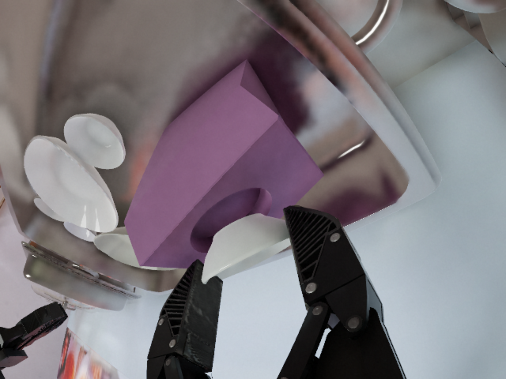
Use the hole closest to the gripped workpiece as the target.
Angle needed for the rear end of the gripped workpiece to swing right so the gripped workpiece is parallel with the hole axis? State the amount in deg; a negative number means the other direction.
8

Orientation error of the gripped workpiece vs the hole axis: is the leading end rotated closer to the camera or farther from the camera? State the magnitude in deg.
Closer, 13 degrees

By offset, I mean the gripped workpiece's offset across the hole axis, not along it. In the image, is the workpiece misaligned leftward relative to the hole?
No

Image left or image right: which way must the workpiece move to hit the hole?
Image left

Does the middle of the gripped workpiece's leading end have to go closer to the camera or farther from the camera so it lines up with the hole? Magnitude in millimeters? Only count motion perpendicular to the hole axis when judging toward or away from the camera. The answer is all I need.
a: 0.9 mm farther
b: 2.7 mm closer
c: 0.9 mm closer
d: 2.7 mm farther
d
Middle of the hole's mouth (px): (233, 223)
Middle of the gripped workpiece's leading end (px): (238, 227)
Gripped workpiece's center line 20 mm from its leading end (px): (252, 254)
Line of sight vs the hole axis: 62 degrees
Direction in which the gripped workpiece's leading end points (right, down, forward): [-0.45, -0.83, 0.33]
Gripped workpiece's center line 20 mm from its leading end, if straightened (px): (255, 251)
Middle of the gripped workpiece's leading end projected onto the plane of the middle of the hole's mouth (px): (233, 220)
